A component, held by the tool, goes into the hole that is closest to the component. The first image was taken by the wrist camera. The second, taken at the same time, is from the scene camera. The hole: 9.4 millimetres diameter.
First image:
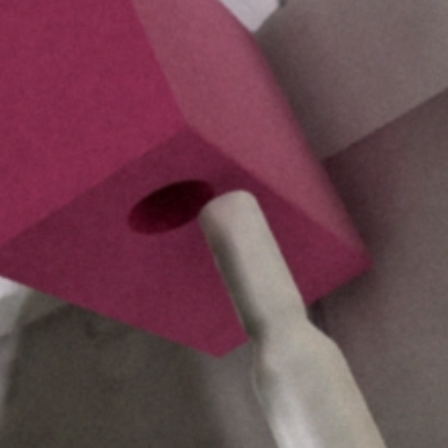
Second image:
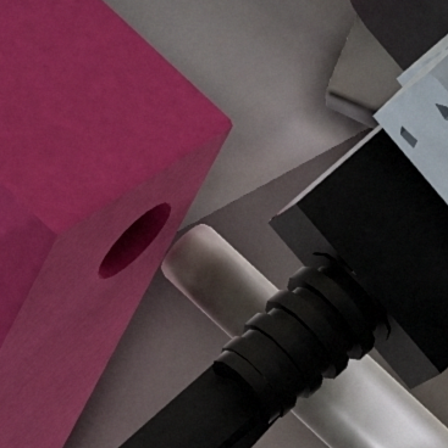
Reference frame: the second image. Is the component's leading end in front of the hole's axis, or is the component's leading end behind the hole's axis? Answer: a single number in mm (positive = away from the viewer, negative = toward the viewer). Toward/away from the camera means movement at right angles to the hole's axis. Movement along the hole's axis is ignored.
4.2
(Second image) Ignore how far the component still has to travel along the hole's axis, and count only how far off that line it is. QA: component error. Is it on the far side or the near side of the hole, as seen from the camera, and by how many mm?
Far side, 4.2 mm
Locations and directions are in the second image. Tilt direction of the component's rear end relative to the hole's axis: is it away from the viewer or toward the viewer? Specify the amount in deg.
1° toward
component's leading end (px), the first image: (225, 206)
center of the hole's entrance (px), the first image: (171, 207)
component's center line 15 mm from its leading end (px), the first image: (283, 338)
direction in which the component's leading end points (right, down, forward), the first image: [-0.38, -0.76, 0.53]
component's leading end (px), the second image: (181, 246)
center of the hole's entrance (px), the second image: (134, 240)
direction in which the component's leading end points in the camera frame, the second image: [-0.70, -0.66, 0.27]
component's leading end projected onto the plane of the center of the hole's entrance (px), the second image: (163, 228)
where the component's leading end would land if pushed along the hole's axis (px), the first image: (216, 186)
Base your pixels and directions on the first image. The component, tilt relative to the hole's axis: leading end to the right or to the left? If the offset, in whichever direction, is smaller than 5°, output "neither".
neither
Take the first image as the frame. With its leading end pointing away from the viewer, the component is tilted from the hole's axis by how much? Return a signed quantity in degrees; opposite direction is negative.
1
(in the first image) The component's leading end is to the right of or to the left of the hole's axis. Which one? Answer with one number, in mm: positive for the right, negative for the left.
5.0
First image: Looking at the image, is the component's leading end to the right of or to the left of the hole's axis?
right
